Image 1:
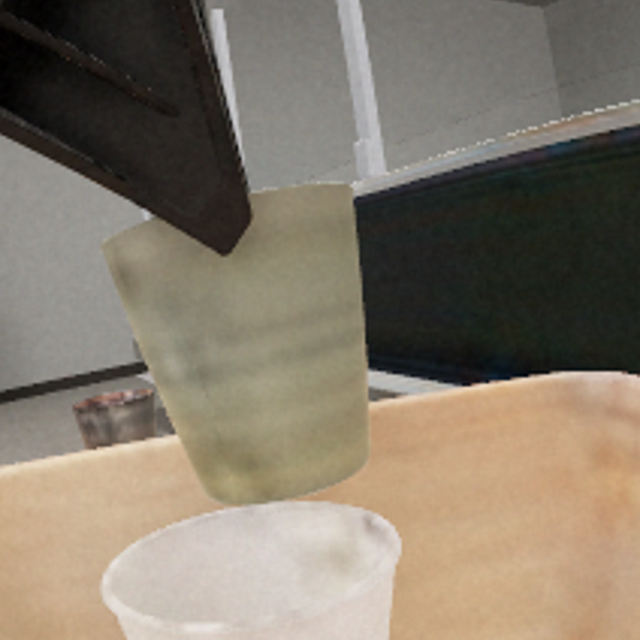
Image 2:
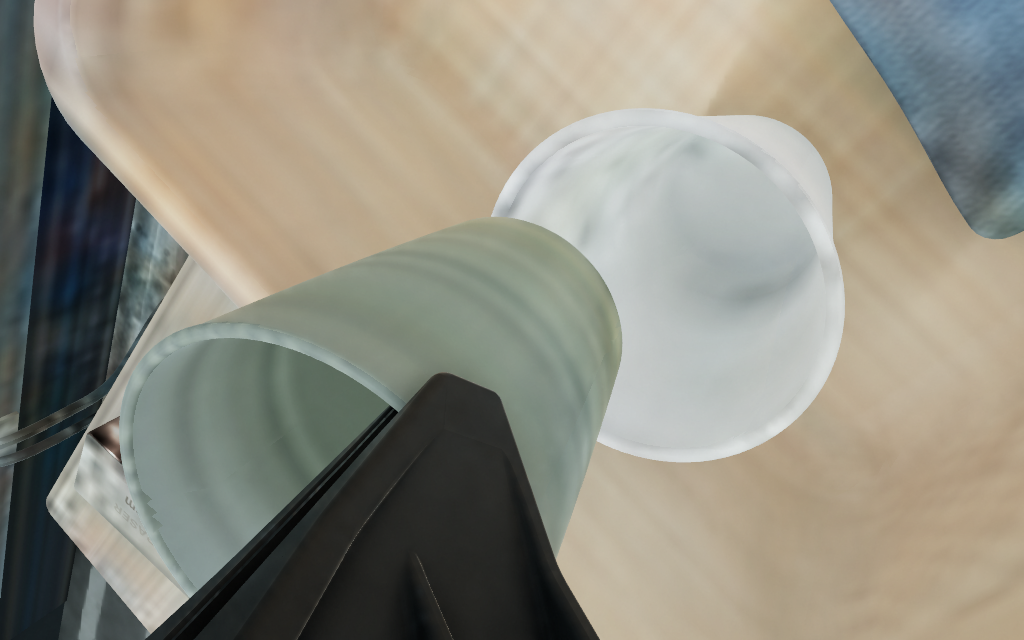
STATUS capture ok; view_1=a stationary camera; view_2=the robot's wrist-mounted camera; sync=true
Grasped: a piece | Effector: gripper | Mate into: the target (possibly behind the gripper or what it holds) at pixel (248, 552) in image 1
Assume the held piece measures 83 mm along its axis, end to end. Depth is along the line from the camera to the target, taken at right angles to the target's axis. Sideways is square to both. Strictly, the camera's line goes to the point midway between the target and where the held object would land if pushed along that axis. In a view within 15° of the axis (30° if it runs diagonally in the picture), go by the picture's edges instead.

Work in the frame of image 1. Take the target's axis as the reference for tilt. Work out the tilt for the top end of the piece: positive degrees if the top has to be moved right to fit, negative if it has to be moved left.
+5°
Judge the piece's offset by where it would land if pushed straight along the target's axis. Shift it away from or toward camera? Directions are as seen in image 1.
Toward
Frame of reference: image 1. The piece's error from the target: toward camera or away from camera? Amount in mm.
Away from camera, 22 mm.
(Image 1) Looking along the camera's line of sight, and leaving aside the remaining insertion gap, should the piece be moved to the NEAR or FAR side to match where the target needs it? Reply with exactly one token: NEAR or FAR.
NEAR
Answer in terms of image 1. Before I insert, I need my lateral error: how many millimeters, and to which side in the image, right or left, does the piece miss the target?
15 mm, right
